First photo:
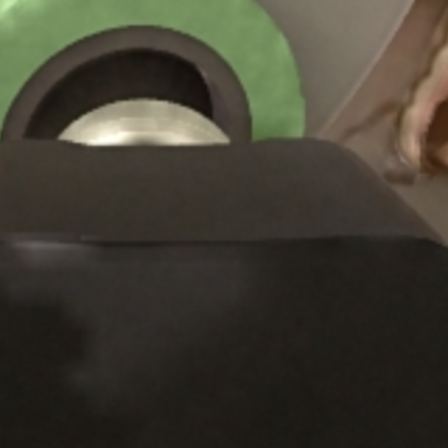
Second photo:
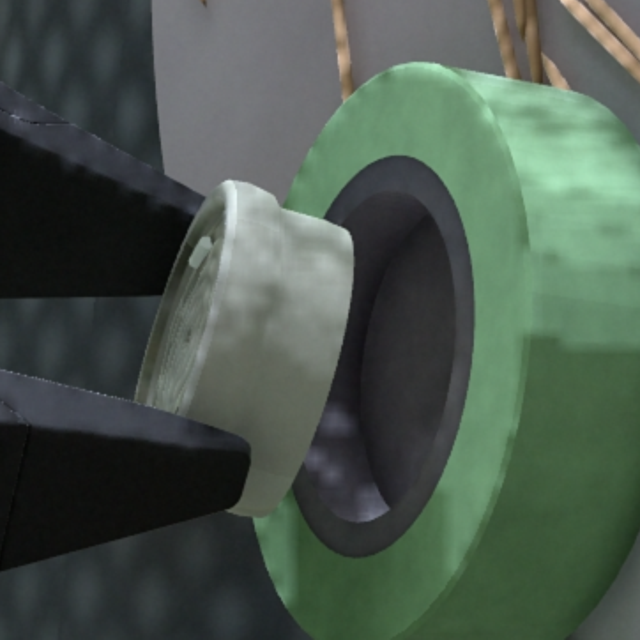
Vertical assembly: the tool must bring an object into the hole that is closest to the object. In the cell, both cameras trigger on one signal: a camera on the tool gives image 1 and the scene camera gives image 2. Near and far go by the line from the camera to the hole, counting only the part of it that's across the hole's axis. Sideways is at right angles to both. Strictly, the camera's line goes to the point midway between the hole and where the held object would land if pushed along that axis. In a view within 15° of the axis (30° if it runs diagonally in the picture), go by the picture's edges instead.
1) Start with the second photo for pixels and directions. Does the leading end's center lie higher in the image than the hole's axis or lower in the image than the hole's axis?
lower
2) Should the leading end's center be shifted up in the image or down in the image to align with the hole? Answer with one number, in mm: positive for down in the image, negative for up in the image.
-4.1
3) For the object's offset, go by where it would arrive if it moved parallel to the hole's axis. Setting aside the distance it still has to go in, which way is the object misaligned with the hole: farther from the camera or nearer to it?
Farther
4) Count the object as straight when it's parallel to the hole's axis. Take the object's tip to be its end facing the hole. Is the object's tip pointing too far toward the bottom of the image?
Yes
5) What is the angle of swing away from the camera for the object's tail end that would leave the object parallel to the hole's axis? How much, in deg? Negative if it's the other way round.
-14
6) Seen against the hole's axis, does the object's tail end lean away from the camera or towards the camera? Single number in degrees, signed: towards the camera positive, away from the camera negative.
-14
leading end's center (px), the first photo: x=142, y=192
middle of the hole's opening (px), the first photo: x=129, y=152
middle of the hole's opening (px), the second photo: x=371, y=355
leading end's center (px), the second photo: x=299, y=372
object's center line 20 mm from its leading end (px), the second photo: x=176, y=336
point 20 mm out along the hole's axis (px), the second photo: x=255, y=339
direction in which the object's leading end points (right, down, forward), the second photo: [0.92, 0.28, 0.25]
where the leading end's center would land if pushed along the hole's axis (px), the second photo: x=357, y=379
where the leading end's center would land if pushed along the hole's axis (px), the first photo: x=129, y=172
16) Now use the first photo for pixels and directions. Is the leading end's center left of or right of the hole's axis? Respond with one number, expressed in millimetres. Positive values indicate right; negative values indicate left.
-2.7
